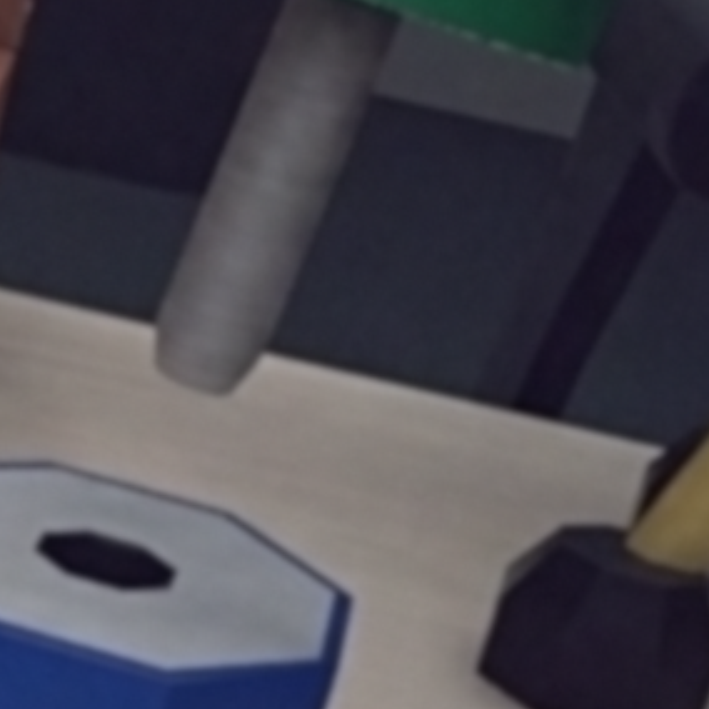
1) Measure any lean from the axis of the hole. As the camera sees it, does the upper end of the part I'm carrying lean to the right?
Yes
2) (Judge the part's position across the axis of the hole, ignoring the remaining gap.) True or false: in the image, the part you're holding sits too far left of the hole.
False
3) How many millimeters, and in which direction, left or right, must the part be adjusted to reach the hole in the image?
2.4 mm, left
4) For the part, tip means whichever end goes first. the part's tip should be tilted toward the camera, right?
no
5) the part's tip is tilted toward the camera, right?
yes
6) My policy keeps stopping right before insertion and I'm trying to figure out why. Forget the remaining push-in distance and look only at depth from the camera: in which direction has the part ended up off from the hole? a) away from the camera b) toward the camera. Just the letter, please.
b
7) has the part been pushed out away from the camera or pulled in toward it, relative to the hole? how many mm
pulled in toward the camera, 6.3 mm
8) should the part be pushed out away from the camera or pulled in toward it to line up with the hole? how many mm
pushed out away from the camera, 6.3 mm
